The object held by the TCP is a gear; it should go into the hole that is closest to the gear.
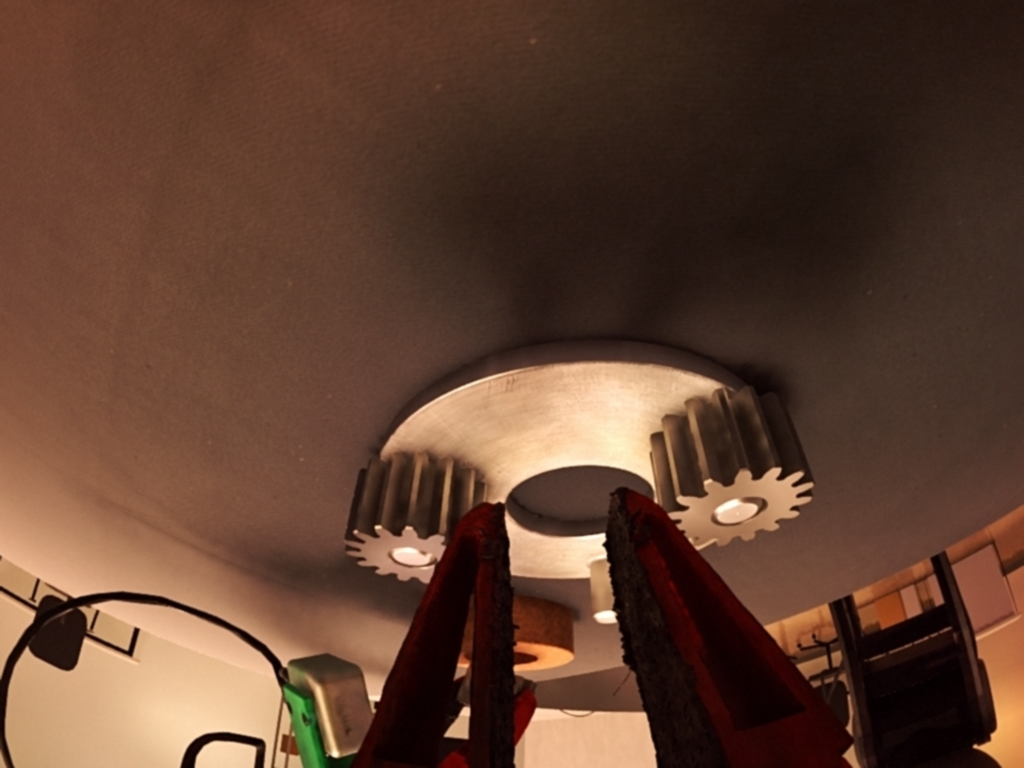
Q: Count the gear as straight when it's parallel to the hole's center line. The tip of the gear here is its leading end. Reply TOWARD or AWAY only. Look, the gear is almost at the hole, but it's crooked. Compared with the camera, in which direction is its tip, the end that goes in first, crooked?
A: TOWARD

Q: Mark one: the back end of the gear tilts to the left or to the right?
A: left

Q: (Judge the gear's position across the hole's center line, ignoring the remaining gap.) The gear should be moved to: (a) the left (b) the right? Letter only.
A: a
